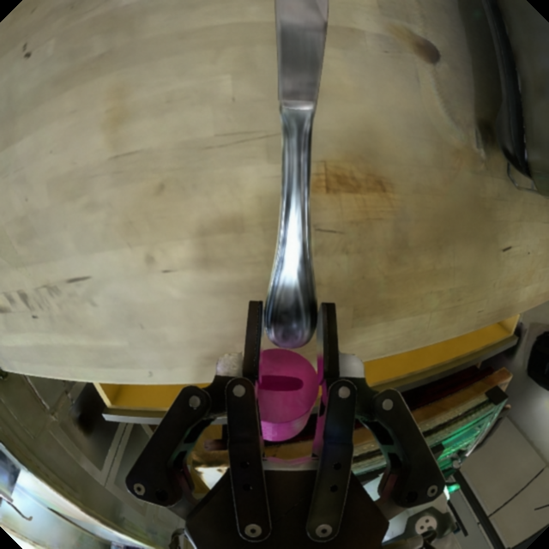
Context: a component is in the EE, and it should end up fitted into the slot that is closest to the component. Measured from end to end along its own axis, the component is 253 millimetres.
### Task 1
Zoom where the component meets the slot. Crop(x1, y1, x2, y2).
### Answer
crop(120, 130, 430, 440)
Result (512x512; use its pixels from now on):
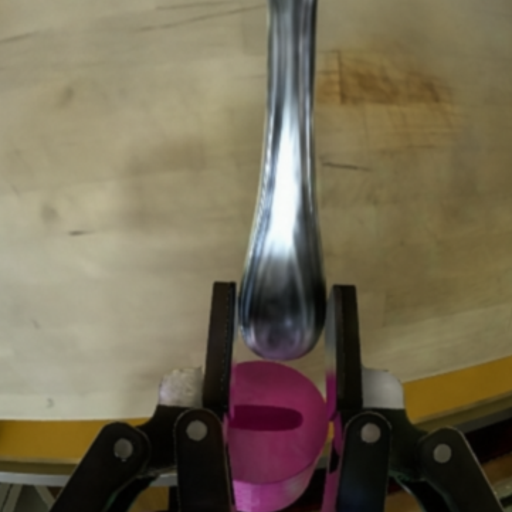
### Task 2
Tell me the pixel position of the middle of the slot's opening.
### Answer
(259, 417)
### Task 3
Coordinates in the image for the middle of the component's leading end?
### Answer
(279, 358)
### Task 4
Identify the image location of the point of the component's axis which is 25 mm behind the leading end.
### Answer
(282, 301)
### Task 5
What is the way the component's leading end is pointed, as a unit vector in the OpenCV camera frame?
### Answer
[-0.01, 0.89, 0.46]
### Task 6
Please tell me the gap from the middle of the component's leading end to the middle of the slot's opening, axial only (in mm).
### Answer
21.4
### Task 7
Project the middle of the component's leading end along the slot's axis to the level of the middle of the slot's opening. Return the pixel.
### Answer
(276, 387)
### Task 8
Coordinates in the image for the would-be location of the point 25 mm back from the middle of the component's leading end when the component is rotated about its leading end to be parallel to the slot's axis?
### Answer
(283, 314)
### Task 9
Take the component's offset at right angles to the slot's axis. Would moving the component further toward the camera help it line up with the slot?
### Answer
Yes
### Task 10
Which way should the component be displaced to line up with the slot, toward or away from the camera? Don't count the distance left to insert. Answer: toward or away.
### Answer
toward
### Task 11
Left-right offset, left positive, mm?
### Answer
-5.7 mm
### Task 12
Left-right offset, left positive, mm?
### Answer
-5.7 mm
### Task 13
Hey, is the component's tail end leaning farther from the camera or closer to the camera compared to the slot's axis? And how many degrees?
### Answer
14° farther
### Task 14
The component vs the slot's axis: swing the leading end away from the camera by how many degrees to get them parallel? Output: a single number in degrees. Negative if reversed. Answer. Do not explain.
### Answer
+14
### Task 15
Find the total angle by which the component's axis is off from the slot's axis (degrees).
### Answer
14
